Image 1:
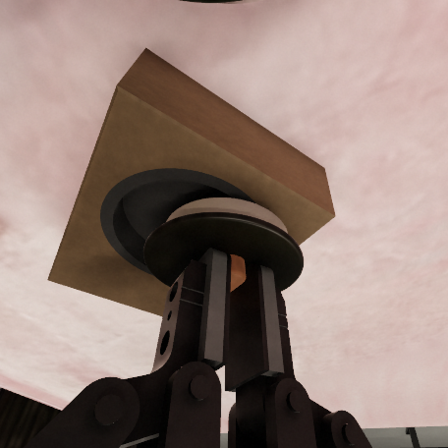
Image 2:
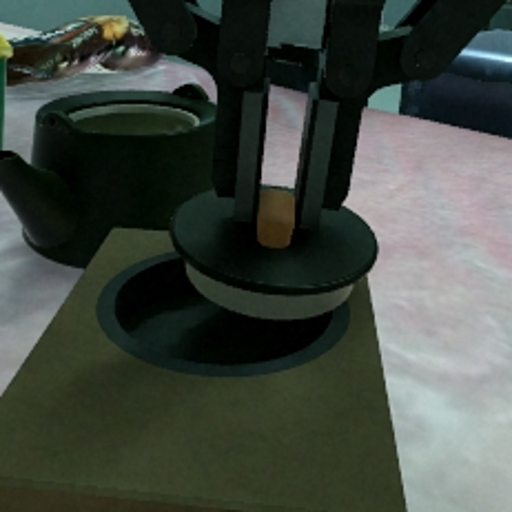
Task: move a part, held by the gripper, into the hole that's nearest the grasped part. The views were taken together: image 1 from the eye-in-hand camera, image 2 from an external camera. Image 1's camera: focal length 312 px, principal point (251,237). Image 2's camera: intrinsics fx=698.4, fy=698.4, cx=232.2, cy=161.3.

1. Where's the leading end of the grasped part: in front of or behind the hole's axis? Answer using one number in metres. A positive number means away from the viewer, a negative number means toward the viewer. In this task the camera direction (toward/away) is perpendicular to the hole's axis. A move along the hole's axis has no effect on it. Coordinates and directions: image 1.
-0.0077
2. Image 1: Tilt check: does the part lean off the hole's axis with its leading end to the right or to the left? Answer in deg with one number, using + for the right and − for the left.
-1
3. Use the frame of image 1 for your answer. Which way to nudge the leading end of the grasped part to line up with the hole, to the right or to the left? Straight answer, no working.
left
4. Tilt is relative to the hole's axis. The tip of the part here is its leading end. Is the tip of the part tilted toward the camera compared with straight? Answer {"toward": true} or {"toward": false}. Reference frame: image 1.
{"toward": true}
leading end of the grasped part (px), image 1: (226,239)
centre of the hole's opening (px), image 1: (187,237)
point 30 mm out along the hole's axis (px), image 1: (173,300)
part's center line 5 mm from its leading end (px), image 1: (225,249)
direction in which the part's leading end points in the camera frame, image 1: [0.03, -0.80, 0.59]
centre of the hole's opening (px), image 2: (223,301)
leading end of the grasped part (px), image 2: (269,269)
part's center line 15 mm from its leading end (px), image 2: (274,224)
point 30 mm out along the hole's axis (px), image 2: (226,200)
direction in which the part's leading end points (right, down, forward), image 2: [-0.08, 0.91, 0.40]
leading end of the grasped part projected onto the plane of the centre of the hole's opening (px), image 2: (268,282)
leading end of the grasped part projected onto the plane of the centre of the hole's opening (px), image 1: (227,231)
